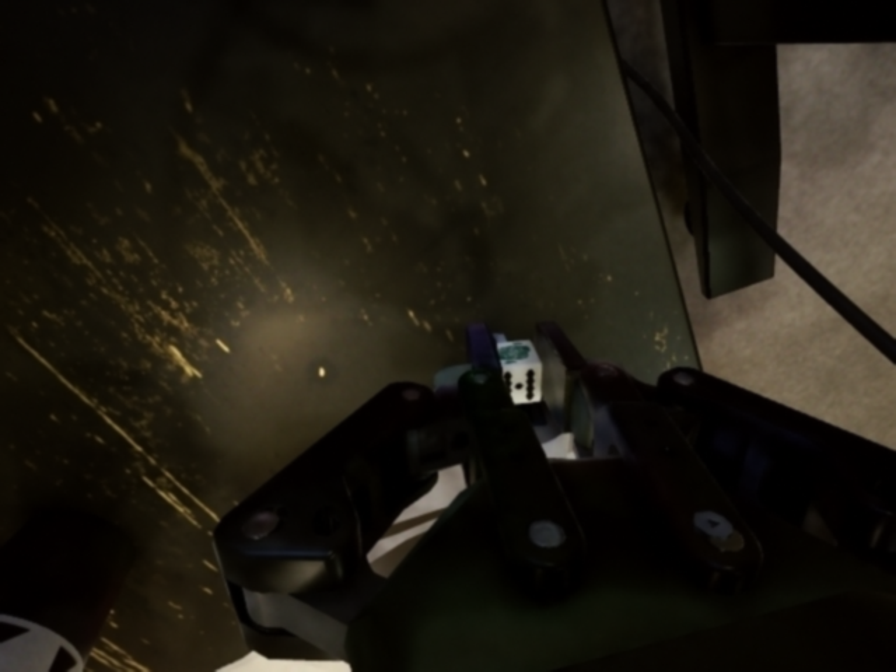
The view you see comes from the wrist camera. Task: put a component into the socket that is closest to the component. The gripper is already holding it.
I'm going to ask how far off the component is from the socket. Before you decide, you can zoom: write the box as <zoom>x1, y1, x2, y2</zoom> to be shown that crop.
<zoom>430, 330, 570, 470</zoom>
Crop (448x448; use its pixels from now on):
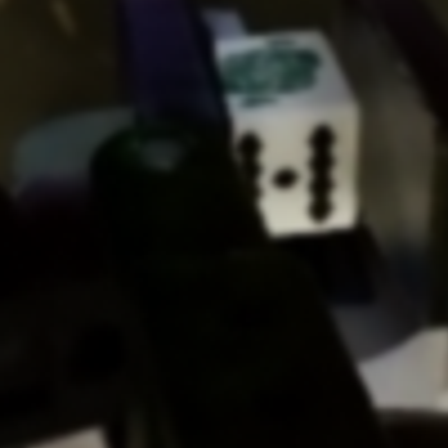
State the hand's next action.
Turn the component 4° clockwise, as seen from its tail end. Then push it straight in.
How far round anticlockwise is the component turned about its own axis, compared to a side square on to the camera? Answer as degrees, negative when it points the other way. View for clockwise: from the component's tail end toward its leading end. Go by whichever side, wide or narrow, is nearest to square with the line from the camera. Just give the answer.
14
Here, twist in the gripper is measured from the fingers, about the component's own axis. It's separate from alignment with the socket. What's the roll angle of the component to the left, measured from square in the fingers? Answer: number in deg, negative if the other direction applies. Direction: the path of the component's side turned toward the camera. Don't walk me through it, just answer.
-3
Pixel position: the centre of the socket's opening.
(267, 248)
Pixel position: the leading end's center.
(267, 193)
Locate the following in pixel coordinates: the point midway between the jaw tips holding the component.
(260, 57)
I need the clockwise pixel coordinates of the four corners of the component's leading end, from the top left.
(183, 158), (320, 144), (358, 231), (210, 247)
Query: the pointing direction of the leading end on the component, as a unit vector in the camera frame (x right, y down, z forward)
[0.05, 0.86, 0.51]
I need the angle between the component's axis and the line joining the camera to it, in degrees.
53°
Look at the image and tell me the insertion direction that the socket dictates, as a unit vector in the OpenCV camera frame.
[0.02, 0.86, 0.51]
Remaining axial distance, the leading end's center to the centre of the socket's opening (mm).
8 mm
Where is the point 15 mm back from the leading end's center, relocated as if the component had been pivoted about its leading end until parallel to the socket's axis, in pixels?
(273, 78)
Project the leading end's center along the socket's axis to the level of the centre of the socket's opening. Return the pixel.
(264, 248)
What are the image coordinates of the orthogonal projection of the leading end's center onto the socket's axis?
(270, 194)
